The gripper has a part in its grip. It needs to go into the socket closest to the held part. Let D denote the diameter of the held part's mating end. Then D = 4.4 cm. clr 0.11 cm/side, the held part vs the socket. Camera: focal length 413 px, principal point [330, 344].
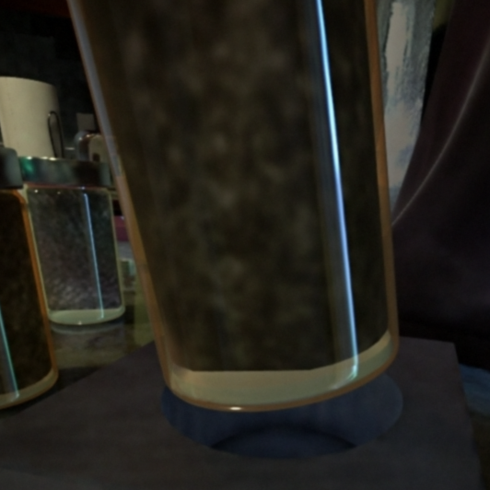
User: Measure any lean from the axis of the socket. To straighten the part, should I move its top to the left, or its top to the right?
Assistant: Top to the right
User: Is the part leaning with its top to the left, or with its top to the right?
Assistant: Top to the left
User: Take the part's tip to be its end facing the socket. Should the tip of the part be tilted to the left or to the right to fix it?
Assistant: The tip should be tilted to the left.
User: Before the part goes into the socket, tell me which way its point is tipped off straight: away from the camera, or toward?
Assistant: Toward
